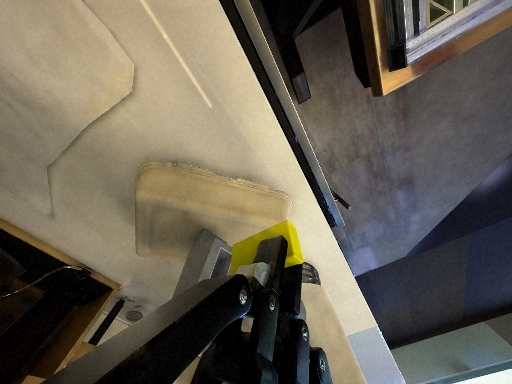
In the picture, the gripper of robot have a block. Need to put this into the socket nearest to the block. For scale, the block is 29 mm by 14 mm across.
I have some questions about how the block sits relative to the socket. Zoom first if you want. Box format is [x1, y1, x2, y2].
[150, 170, 310, 330]
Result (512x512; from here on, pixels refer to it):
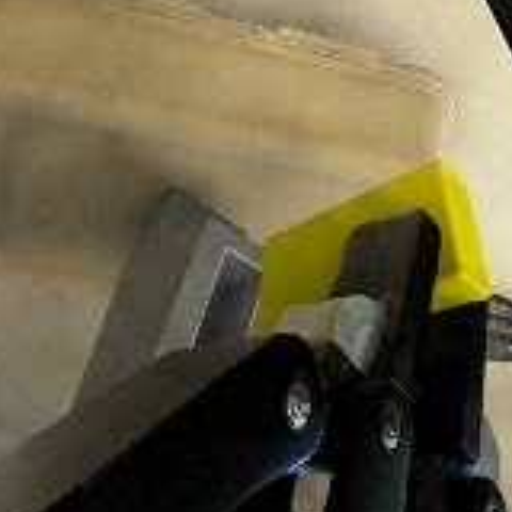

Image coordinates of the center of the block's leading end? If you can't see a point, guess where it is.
(276, 296)

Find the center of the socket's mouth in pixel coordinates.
(231, 309)

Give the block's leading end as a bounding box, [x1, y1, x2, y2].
[252, 237, 295, 361]

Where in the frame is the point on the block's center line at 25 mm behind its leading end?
(348, 268)

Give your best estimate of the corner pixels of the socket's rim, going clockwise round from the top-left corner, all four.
(226, 250), (264, 273), (236, 375), (190, 354)

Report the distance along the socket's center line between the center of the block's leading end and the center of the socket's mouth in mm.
26.5 mm

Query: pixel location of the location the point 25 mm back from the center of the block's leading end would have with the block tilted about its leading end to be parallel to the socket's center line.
(341, 275)

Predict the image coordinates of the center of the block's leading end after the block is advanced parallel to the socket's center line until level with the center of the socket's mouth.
(220, 314)

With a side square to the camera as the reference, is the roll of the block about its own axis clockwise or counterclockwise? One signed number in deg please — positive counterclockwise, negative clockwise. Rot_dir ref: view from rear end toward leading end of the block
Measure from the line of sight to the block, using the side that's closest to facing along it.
-31

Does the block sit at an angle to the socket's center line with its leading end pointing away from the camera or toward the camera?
toward

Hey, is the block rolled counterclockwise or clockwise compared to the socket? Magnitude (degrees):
8° counterclockwise

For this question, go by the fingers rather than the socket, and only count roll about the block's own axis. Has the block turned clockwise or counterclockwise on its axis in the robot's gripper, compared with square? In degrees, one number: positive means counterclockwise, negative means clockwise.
17

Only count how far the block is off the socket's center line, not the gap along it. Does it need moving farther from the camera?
Yes.

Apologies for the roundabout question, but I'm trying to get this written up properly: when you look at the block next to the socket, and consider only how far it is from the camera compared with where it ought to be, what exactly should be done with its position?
Move it farther from the camera

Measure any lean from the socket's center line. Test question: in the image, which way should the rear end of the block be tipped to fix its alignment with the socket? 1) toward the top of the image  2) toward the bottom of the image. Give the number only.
2

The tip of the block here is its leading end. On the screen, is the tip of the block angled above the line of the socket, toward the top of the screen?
No

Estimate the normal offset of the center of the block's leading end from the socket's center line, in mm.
4.2
